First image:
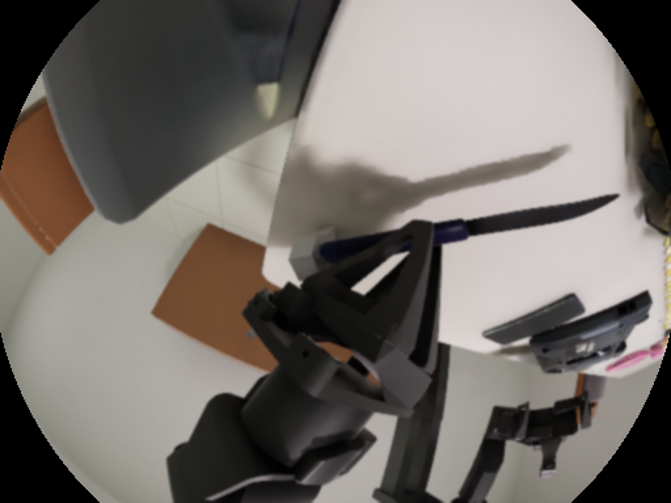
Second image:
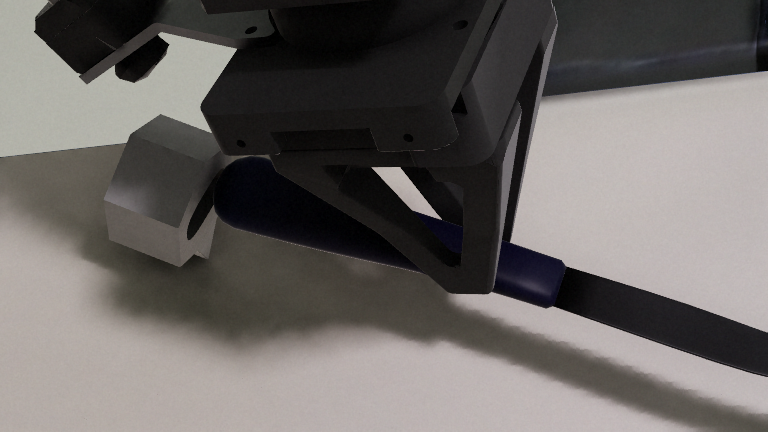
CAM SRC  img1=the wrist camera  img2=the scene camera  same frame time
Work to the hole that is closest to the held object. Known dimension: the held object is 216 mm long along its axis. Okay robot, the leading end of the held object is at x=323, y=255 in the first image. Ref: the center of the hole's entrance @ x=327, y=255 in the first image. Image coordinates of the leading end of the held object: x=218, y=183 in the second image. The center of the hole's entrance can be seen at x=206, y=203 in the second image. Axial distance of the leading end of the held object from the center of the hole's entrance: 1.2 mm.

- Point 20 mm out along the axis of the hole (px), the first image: x=347, y=252
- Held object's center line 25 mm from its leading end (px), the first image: x=348, y=251
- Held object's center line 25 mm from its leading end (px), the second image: x=292, y=205
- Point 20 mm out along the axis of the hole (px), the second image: x=264, y=226
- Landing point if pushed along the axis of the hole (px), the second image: x=214, y=182
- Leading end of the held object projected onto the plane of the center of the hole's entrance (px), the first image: x=322, y=256
